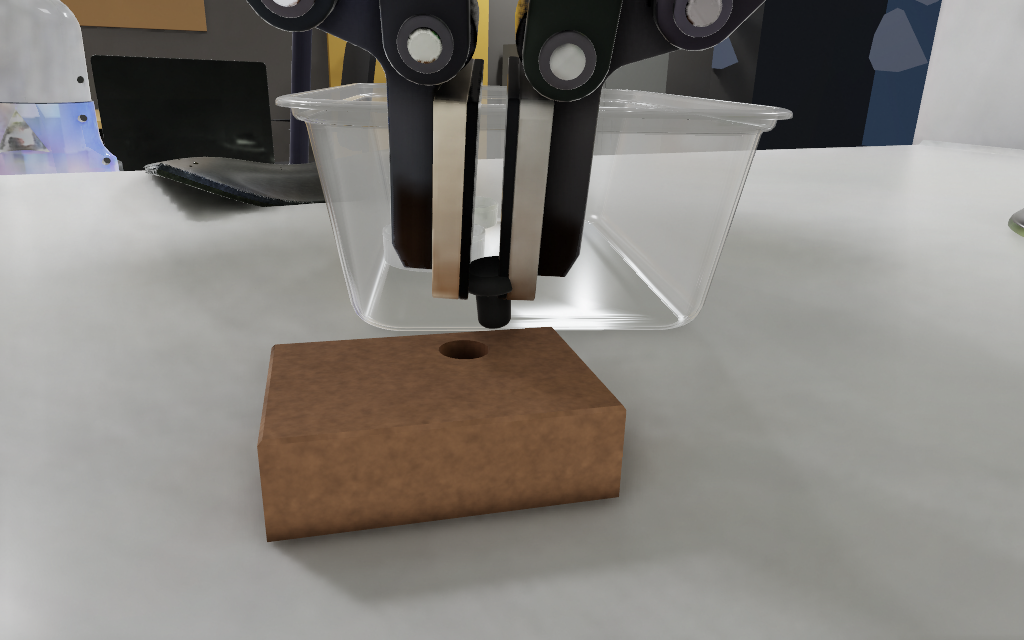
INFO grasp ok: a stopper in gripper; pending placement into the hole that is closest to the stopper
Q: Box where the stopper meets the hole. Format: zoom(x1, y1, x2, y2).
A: zoom(370, 210, 580, 420)
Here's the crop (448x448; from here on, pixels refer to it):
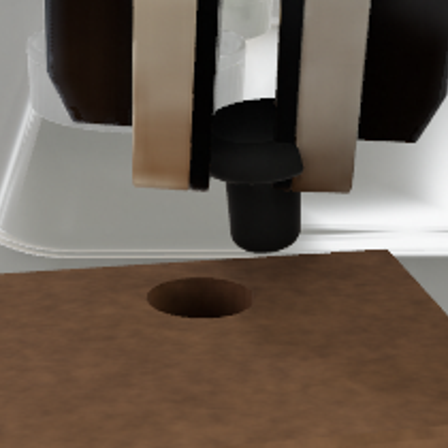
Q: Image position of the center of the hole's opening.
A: x=201, y=297
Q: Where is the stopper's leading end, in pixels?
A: x=266, y=239
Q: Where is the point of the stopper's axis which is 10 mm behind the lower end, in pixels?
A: x=259, y=133
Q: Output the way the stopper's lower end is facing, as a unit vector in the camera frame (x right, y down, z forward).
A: [0.04, 0.87, 0.49]
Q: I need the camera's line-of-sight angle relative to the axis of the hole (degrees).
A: 68
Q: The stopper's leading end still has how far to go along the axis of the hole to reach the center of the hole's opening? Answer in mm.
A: 2.6 mm
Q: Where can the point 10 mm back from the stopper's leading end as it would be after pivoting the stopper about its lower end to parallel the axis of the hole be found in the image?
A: x=268, y=125
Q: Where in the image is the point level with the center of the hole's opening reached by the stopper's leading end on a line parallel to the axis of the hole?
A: x=265, y=268
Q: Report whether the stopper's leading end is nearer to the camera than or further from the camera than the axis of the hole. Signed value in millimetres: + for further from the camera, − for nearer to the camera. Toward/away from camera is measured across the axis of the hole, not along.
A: 6.7
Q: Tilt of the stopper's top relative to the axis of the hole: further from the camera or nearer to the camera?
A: nearer
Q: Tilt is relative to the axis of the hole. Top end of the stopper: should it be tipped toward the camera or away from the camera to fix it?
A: away
